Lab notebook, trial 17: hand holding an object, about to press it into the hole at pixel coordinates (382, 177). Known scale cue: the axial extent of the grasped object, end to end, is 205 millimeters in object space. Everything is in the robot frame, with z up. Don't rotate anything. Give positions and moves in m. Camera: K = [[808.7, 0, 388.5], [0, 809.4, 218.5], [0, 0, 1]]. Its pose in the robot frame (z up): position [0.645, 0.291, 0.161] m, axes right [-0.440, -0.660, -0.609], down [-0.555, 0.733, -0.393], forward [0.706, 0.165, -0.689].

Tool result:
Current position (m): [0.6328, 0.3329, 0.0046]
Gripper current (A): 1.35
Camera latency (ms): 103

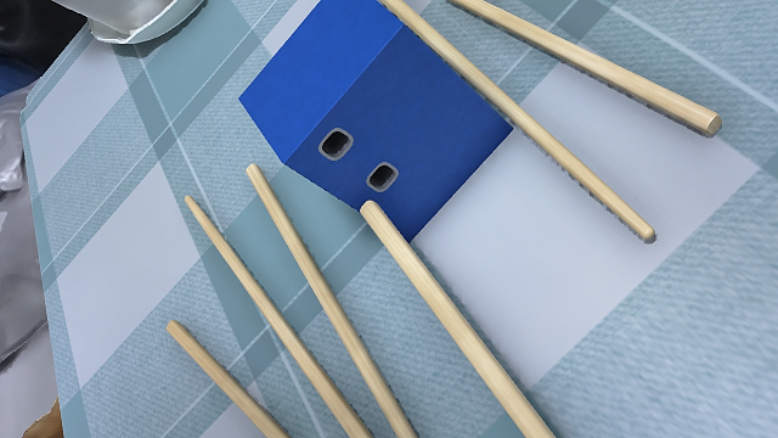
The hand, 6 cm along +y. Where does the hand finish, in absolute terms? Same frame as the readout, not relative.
[0.6328, 0.3929, 0.0046]

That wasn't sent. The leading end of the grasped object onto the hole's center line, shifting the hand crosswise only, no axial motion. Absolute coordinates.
[0.6328, 0.3237, 0.0058]
